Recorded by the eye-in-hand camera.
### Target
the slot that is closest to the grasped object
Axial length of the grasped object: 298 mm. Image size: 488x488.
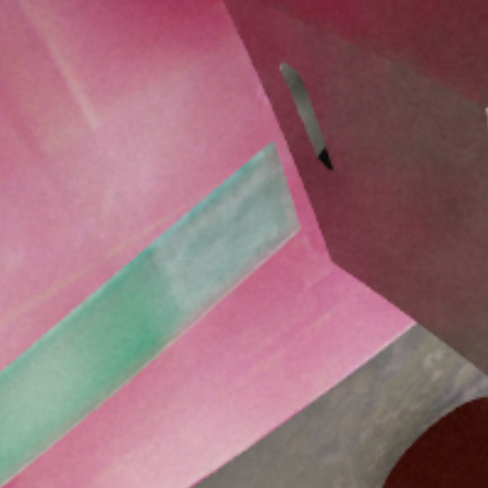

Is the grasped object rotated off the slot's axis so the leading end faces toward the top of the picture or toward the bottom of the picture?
Down
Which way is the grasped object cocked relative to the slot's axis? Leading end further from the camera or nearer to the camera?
Further
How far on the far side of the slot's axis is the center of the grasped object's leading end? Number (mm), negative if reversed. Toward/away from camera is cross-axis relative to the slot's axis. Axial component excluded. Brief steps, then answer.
Leading end at (288, 187), slot at (310, 119)
Gap along the axis ≈ 6.2 mm
Pushed straight in, it lands at (320, 150)
Its miss has a component of 15.3 px further from the camera
Scale that way ≈ 3.31 px/mm
Offset = 15.3 / 3.31 = 4.6 mm
Answer: 4.6
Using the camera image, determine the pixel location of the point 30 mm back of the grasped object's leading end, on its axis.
(101, 357)
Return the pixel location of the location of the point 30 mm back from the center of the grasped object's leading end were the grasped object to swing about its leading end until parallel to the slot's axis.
(114, 373)
